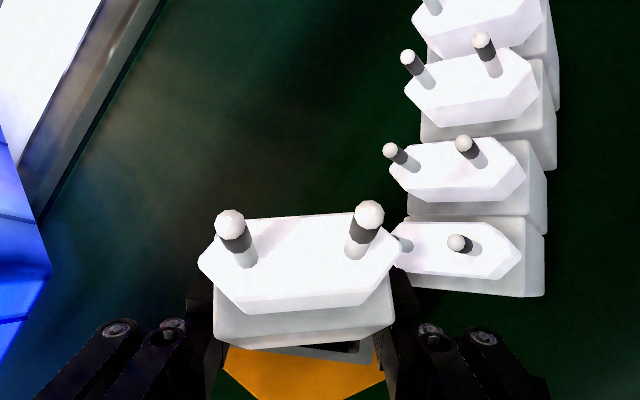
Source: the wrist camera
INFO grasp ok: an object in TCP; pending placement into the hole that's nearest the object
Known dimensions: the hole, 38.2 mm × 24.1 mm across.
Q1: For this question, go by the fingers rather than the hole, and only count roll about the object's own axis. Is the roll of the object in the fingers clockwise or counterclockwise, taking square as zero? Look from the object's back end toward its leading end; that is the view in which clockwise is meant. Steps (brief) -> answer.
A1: Across its leading end, its midline runs from [244, 312] to [360, 302]
Square in the fingers, that would run from [245, 306] to [360, 308]
So it's rolled about 6° counterclockwise
Answer: Counterclockwise

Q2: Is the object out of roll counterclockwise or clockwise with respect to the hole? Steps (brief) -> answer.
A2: Across its leading end, its midline runs from [244, 312] to [360, 302]
Matched to the hole, that would run from [245, 299] to [360, 315]
So it's rolled about 12° counterclockwise
Answer: Counterclockwise

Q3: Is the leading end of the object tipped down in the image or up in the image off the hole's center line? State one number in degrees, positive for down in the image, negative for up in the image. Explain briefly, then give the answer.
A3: Leading end at [303, 307]
50 mm back along its center line: [302, 274]
If it were straight, that would be at [305, 264]
The difference has a component of 9.9 px down in the image
At about 4.71 px/mm, that's 9.9 / 4.71 = 2.1 mm
Its back end leans asin(2.1 / 50) = 2° that way, so its leading end points up in the image
Answer: -2

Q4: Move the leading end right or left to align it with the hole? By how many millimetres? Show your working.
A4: Leading end at [303, 307], hole at [304, 308]
Gap along the axis ≈ 4.2 mm
Pushed straight in, it lands at [302, 309]
Its miss has a component of 1.5 px left
Scale that way ≈ 3.04 px/mm
Offset = 1.5 / 3.04 = 0.5 mm
Answer: 0.5 mm right

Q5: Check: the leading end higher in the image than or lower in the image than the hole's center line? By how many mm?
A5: 0.4 mm lower

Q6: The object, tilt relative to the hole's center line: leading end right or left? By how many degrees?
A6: 1 degree right
